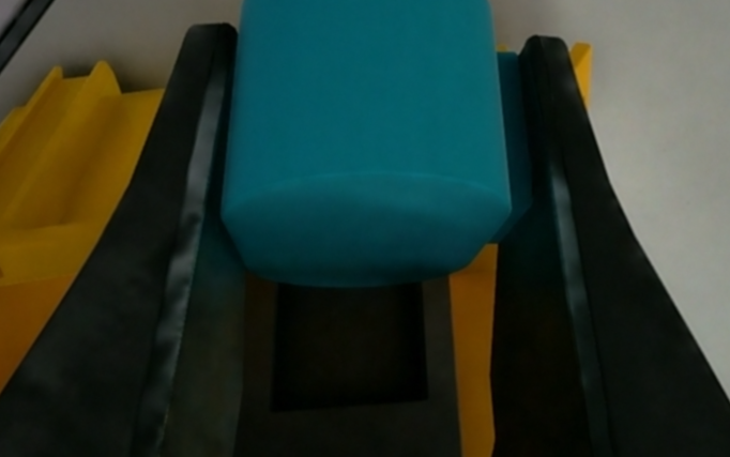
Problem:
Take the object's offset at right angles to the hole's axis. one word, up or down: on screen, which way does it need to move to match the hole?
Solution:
down
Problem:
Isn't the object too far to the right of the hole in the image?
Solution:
No
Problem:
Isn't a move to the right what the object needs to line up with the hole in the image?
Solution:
Yes
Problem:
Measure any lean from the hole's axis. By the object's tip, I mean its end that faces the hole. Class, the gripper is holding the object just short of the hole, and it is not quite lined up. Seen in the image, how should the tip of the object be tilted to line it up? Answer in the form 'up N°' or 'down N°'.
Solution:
down 3°
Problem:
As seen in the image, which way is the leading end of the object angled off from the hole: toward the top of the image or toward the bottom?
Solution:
top
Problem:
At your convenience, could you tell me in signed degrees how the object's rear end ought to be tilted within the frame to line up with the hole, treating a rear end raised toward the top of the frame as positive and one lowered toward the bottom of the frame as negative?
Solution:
+3°
